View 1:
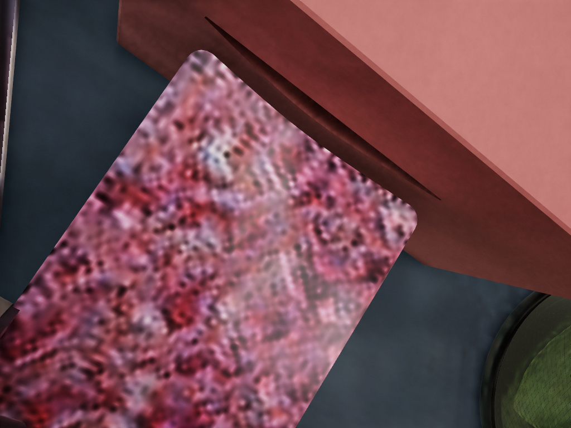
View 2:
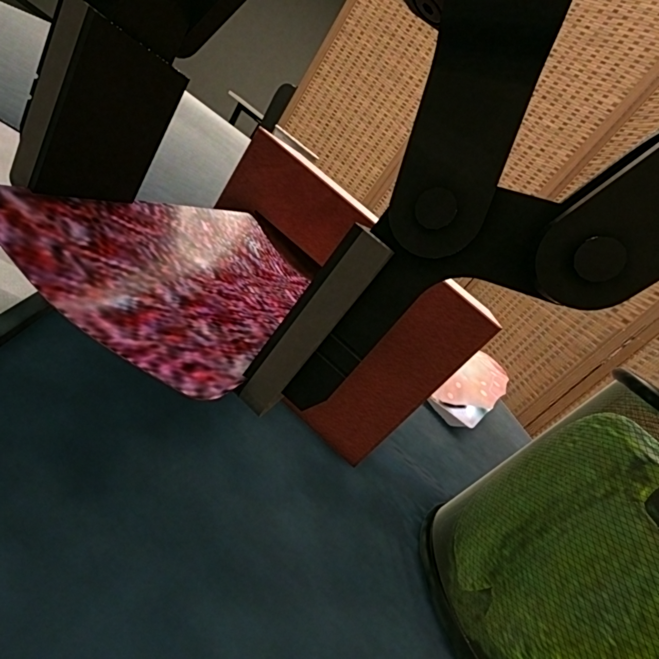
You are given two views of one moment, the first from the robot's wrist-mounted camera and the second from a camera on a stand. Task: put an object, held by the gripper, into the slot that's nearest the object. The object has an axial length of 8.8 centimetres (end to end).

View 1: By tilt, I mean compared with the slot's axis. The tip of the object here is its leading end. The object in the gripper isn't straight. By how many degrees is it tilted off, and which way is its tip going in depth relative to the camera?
2°, tip toward the camera

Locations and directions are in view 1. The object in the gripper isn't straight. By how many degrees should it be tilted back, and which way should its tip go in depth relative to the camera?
2°, tip away from the camera

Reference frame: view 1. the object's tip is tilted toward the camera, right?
yes
